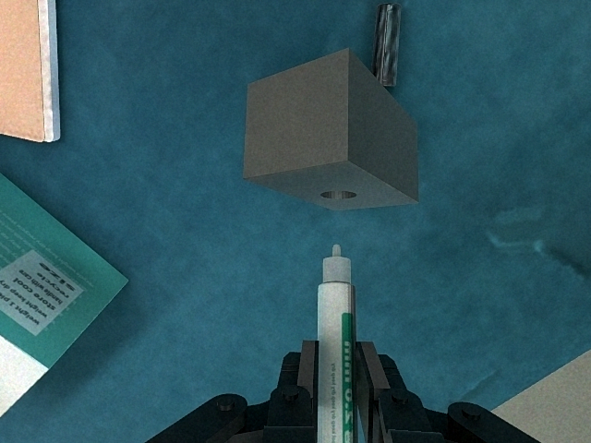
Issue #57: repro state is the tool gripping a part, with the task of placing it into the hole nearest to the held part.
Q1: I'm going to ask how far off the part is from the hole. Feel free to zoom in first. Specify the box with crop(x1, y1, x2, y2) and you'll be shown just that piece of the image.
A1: crop(180, 140, 420, 380)
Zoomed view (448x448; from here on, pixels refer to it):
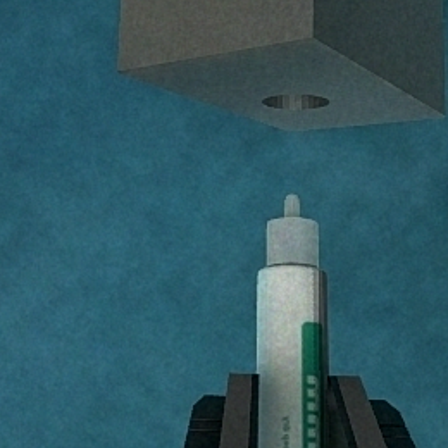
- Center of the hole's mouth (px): [295, 102]
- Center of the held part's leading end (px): [292, 194]
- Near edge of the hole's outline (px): [295, 94]
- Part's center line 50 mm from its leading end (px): [292, 411]
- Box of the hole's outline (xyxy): [262, 94, 329, 109]
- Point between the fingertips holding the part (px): [293, 431]
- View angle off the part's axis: 73 degrees
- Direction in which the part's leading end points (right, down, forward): [0.03, -0.94, 0.35]
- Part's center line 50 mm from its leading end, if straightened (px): [289, 407]
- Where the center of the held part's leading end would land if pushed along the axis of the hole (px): [293, 98]
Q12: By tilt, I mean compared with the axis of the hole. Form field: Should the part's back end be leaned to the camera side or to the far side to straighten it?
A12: The back end should be leaned 12° to the far side.
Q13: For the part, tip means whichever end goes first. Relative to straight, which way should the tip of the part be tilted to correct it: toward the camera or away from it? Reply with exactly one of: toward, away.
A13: toward
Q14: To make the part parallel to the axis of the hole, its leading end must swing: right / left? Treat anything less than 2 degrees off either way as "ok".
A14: ok
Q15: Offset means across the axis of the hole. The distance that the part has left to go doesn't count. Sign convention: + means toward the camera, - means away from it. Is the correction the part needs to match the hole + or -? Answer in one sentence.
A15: The correction is -.
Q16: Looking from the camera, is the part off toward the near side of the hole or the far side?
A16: Near side
